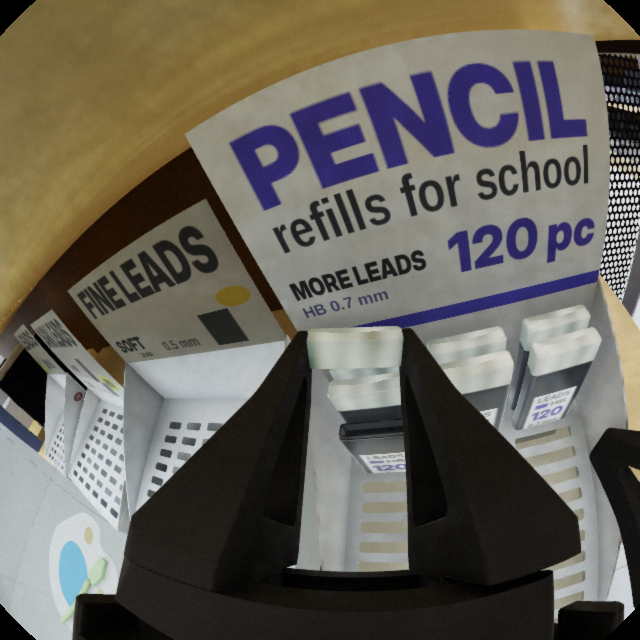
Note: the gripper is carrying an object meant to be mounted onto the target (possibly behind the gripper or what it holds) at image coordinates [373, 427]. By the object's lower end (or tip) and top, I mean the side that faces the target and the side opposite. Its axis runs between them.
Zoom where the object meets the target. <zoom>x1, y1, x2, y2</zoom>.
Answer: <zoom>280, 310, 460, 490</zoom>
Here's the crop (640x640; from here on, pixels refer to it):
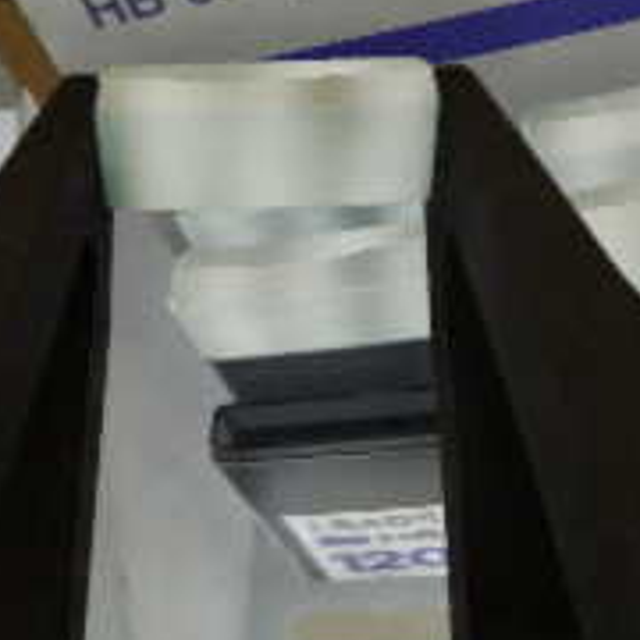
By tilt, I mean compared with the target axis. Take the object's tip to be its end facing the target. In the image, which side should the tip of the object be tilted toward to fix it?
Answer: Right
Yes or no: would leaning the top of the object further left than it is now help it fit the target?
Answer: yes
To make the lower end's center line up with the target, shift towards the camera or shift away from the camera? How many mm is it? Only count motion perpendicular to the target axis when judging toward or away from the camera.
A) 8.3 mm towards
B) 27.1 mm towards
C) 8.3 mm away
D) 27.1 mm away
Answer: A
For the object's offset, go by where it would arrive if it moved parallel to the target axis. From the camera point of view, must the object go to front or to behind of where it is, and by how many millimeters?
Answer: To front, 8.3 mm
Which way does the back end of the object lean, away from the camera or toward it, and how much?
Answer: Away from the camera, 5 degrees.
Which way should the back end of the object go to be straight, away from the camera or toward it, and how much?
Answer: Toward the camera, 5 degrees.
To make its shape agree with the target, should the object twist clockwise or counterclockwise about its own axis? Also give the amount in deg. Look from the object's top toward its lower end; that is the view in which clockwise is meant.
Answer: Clockwise, 6°
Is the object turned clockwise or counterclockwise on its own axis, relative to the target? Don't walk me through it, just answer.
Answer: Counterclockwise
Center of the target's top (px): x=334, y=418
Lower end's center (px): x=267, y=183
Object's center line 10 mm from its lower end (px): x=265, y=99
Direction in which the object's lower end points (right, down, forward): [0.09, 0.86, 0.50]
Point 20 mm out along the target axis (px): x=289, y=332
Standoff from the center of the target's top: 32.6 mm
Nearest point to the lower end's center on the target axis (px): x=253, y=262
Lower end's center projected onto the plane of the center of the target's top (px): x=343, y=349
